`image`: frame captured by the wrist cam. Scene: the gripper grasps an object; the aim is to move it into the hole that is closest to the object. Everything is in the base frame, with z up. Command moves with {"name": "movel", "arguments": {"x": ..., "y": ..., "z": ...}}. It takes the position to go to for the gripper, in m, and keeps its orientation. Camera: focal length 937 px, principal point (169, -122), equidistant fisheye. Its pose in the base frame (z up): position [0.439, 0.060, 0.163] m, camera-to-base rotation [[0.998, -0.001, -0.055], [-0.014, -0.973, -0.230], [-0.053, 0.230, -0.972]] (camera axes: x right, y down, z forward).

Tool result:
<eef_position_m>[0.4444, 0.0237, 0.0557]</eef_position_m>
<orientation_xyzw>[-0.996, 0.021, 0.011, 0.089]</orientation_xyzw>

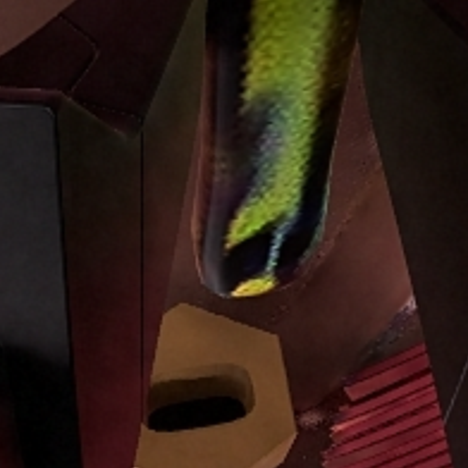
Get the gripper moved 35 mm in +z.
{"name": "movel", "arguments": {"x": 0.4444, "y": 0.0237, "z": 0.0907}}
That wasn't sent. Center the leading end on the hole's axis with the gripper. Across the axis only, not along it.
{"name": "movel", "arguments": {"x": 0.4356, "y": 0.0160, "z": 0.0677}}
